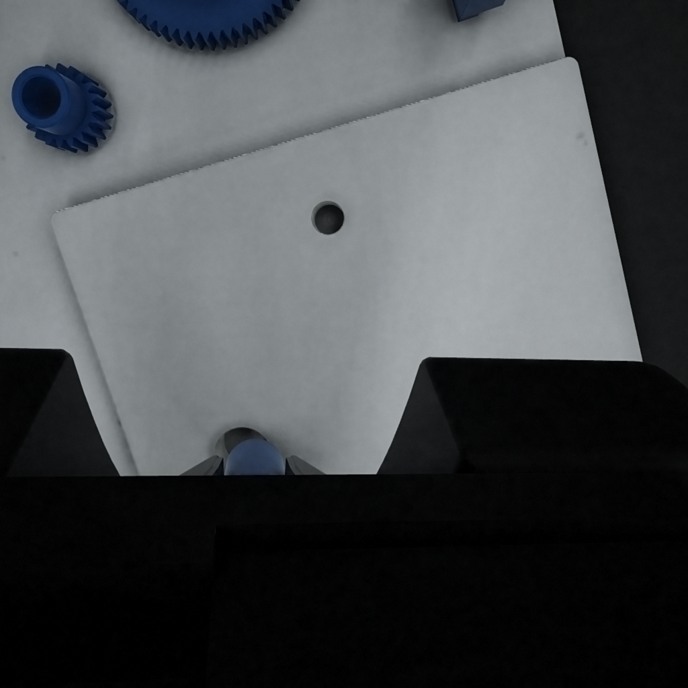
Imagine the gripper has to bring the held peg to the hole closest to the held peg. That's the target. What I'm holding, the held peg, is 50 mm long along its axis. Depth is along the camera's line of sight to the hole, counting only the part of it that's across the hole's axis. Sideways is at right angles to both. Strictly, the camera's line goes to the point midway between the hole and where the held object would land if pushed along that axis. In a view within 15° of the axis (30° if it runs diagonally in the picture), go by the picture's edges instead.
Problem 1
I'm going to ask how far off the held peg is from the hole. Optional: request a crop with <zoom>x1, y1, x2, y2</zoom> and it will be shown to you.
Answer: <zoom>160, 390, 330, 560</zoom>
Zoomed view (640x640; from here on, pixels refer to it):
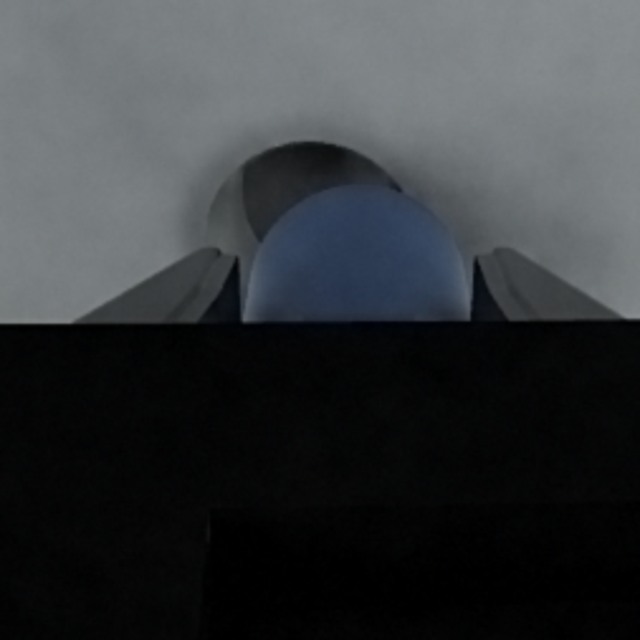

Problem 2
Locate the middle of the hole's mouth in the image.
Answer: (311, 246)

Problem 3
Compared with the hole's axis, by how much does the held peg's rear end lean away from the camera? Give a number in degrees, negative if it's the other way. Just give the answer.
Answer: -8

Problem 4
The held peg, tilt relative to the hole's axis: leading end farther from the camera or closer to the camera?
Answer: Farther

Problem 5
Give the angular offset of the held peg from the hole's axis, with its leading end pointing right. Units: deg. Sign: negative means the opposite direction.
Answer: -5

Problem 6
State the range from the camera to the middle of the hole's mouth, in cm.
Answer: 18.6 cm

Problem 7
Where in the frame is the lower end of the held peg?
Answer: (358, 288)

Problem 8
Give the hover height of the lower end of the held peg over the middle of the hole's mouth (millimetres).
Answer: 8 mm

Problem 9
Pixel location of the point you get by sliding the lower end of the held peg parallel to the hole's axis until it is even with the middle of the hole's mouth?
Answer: (375, 250)

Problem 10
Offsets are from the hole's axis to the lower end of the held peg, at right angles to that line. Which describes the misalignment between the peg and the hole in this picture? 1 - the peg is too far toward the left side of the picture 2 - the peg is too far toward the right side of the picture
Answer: 2

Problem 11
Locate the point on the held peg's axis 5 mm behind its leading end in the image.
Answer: (357, 306)

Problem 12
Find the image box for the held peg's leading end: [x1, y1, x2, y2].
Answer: [249, 182, 465, 392]
